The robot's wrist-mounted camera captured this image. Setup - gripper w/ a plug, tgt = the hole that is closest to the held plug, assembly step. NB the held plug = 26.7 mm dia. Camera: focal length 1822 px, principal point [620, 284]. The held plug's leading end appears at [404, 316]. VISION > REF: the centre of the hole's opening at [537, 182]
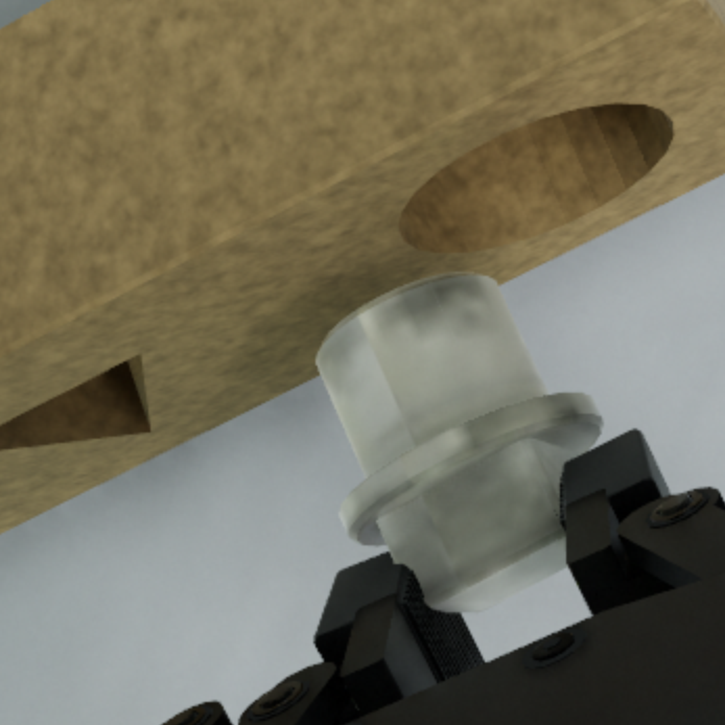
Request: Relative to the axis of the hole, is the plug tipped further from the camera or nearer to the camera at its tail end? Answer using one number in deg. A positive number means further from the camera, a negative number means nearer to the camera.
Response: +0.6
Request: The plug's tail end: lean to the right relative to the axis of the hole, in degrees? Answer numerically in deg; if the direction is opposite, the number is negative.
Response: +3.4
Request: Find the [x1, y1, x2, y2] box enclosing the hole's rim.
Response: [397, 103, 673, 253]
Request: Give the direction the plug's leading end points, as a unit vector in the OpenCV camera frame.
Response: [-0.43, -0.86, 0.28]
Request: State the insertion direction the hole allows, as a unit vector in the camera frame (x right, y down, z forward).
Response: [-0.37, -0.88, 0.30]
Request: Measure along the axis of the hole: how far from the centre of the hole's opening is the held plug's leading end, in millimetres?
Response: 8.4 mm
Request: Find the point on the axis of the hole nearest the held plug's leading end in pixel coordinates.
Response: [567, 253]
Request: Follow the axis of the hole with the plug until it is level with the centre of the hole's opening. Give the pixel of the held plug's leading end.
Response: [376, 243]
